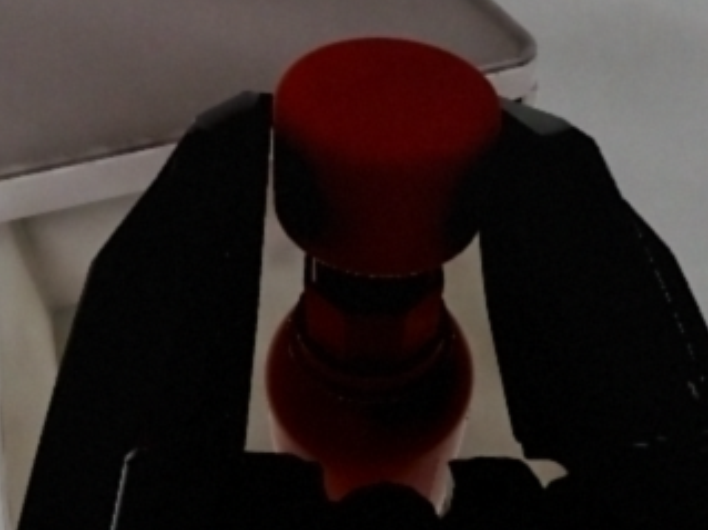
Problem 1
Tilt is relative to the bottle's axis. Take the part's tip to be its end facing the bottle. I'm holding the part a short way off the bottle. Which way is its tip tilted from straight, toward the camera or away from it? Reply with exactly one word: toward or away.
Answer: toward

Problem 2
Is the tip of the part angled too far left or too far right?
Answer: Too far left

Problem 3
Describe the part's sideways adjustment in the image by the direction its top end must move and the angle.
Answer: Left, 3°

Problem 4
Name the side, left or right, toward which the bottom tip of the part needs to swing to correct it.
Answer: right

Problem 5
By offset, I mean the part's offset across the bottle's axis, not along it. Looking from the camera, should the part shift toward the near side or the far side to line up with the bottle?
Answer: Far side
